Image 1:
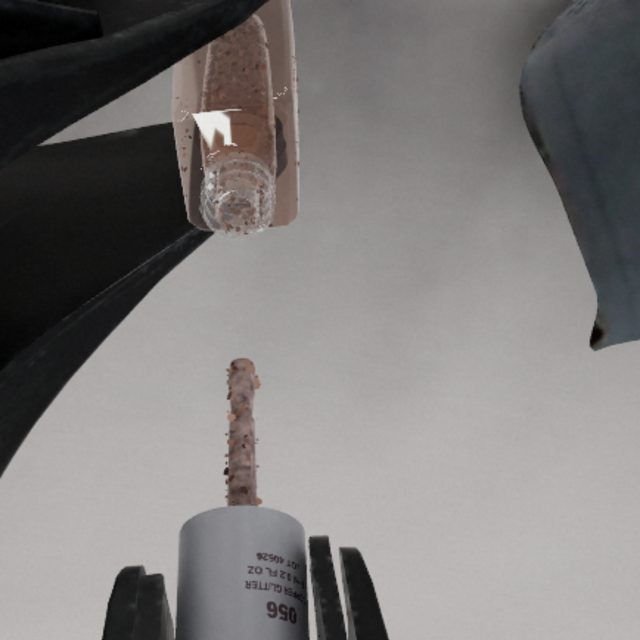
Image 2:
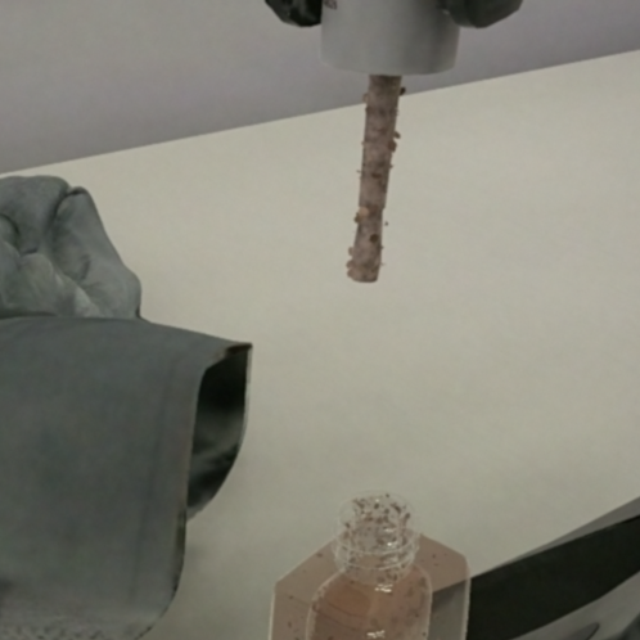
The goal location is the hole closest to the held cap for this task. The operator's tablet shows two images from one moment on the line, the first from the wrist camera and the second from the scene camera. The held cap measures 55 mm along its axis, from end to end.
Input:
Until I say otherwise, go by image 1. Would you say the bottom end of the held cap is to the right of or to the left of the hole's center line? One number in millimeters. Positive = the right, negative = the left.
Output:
0.5
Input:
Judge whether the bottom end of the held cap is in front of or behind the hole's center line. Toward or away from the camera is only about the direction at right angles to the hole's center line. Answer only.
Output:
in front
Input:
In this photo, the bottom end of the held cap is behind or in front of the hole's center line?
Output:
in front
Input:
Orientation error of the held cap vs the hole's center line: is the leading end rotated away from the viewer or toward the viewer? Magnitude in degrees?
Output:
4° toward
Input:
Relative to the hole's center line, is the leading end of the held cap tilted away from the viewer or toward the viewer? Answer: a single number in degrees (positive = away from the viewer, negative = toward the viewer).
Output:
-4
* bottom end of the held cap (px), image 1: (242, 360)
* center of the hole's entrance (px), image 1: (237, 215)
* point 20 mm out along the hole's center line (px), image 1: (238, 308)
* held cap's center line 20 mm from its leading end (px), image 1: (242, 495)
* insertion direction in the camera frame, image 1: [-0.03, -0.80, 0.60]
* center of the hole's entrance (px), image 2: (377, 508)
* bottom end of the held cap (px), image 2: (361, 282)
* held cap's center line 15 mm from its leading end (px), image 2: (374, 155)
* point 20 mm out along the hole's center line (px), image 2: (386, 378)
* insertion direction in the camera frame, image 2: [0.04, 0.84, 0.54]
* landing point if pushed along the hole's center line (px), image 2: (348, 523)
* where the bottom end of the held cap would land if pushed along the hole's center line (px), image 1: (240, 188)
